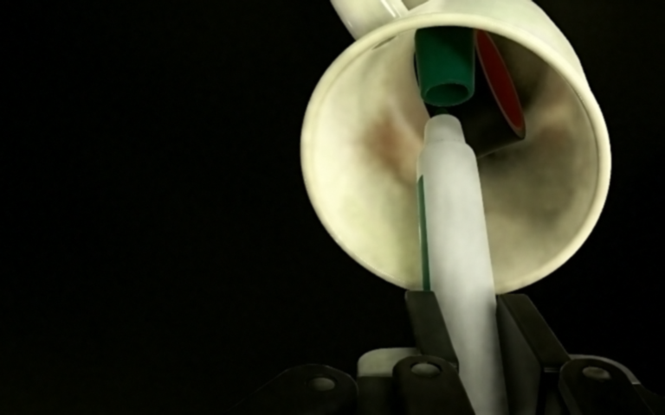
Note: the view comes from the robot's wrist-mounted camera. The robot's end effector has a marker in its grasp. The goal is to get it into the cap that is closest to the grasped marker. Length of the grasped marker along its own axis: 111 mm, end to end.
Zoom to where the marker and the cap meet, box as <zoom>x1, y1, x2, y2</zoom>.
<zoom>360, 40, 550, 230</zoom>
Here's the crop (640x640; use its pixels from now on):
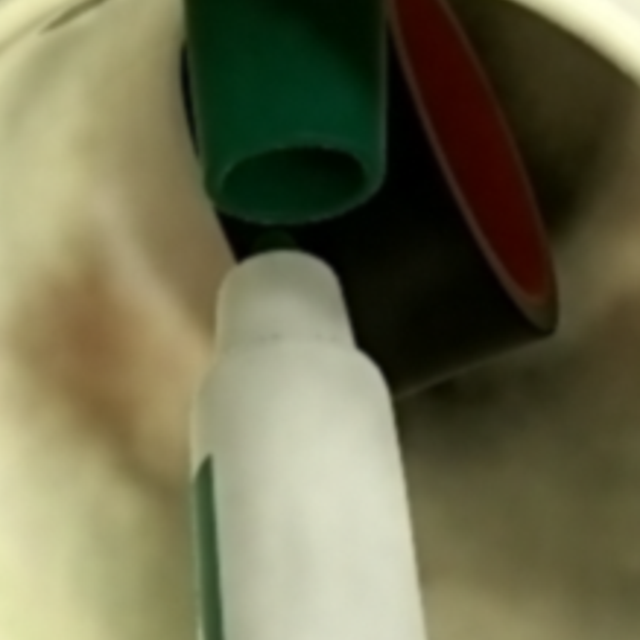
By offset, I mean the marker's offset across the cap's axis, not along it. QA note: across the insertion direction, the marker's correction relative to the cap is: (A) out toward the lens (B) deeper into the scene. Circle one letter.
A
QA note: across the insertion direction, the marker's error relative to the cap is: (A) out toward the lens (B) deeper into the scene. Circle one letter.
B
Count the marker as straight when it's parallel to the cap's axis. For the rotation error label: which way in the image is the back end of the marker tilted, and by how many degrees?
Right, 3°
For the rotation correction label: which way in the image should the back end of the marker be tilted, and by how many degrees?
Left, 3°
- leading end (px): (273, 240)
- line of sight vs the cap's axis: 61°
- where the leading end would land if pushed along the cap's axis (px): (272, 204)
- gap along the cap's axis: 3.8 mm
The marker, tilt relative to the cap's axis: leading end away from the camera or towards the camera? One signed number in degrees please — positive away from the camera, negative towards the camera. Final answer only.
19
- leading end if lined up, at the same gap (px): (294, 219)
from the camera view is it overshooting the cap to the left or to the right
to the left
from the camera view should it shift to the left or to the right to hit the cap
to the right
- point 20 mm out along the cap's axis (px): (298, 379)
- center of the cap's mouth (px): (293, 183)
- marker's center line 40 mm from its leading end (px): (304, 566)
